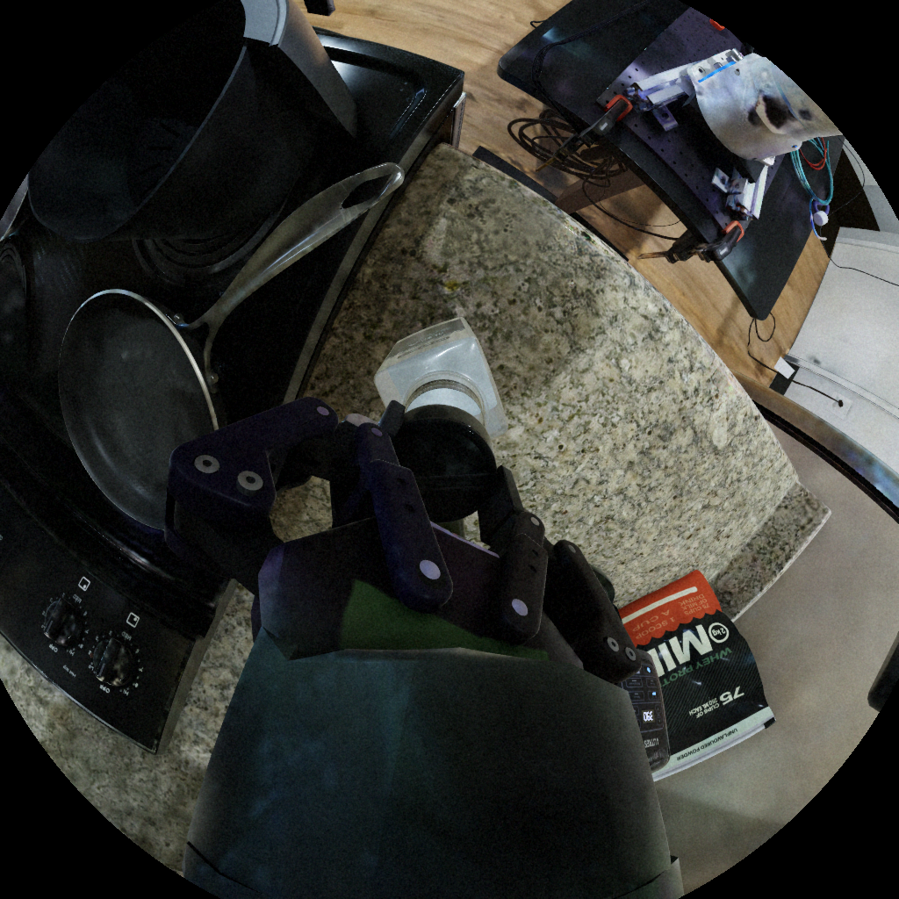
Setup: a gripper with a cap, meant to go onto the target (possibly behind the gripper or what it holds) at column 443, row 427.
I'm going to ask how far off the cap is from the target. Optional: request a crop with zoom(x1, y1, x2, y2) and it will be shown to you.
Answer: zoom(370, 320, 560, 510)
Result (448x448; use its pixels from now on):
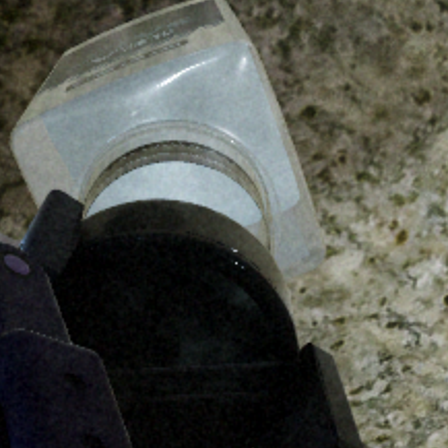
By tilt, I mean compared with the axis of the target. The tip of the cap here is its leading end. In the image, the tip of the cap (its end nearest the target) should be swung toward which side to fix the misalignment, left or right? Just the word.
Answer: left
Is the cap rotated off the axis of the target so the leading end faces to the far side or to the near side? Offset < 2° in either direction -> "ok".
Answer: ok
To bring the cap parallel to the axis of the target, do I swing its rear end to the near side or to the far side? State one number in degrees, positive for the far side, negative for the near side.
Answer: 0
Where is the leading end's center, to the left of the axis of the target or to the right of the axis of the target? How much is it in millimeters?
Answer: Left, 3 mm
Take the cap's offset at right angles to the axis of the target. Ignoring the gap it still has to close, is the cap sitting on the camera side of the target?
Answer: No
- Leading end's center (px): (160, 321)
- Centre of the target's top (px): (174, 253)
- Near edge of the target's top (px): (173, 154)
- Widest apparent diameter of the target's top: 202 px
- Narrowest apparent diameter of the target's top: 184 px
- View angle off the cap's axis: 29°
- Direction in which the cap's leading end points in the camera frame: [0.02, -0.46, 0.89]
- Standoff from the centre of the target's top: 29 mm
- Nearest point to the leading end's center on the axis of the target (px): (175, 309)
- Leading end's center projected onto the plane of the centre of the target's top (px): (161, 263)
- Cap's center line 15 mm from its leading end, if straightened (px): (160, 358)
